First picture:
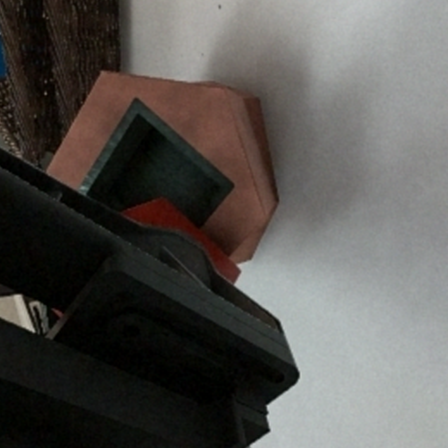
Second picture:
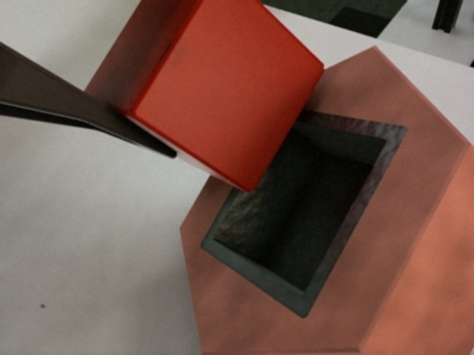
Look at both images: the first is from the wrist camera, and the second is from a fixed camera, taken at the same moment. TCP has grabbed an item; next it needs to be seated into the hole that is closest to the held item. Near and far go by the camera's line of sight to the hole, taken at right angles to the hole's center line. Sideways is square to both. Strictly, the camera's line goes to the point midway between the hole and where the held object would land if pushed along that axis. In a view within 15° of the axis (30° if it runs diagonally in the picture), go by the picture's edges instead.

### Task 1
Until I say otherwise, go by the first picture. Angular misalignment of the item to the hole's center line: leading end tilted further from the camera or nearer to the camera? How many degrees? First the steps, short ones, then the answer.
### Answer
If it were straight, the item would be seen about 26° from end-on
It's seen about 27° from end-on
Its back end leans 27 - 26 = 1° further from the camera, so its leading end points nearer to the camera
=> nearer, 1 degree
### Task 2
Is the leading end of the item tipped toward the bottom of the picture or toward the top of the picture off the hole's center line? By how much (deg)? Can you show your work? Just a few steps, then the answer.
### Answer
Leading end at x=171, y=269
10 mm back along its center line: x=163, y=275
If it were straight, that would be at x=163, y=275
The difference has a component of 0.0 px toward the top of the picture
At about 2.14 px/mm, that's 0.0 / 2.14 = 0.0 mm
Its back end leans asin(0.0 / 10) = 0° that way
=> 0 degrees
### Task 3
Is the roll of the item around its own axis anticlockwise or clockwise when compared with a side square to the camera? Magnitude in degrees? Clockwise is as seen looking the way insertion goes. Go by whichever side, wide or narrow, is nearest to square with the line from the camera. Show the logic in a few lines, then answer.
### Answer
Across its leading end, its midline runs from x=133, y=233 to x=208, y=304
Square to the camera, that would run from x=136, y=230 to x=205, y=307
So it's rolled about 6° anticlockwise
=> anticlockwise, 6 degrees
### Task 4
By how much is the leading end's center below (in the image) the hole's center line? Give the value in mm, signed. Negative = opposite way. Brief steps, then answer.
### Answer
Leading end at x=171, y=269, hole at x=148, y=192
Gap along the axis ≈ 6.6 mm
Pushed straight in, it lands at x=175, y=265
Its miss has a component of 76.9 px toward the bottom of the picture
Scale that way ≈ 2.05 px/mm
Offset = 76.9 / 2.05 = 37.5 mm
=> 37.5
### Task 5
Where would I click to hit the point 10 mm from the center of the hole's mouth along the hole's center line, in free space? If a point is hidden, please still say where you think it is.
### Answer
x=140, y=194
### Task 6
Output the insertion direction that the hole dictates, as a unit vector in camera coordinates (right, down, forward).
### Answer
[0.29, -0.31, 0.91]
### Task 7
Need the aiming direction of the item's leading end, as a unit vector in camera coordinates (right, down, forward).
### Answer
[0.30, -0.31, 0.90]
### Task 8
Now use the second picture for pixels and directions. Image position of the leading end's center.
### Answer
x=250, y=119
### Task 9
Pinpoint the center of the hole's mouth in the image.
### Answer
x=290, y=194
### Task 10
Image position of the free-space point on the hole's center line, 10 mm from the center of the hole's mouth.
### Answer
x=269, y=180
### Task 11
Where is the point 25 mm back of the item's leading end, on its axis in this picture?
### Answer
x=200, y=81
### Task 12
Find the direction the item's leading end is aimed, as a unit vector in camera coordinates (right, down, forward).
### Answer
[0.69, 0.46, 0.56]
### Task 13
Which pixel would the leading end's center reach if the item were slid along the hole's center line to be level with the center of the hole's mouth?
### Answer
x=262, y=128
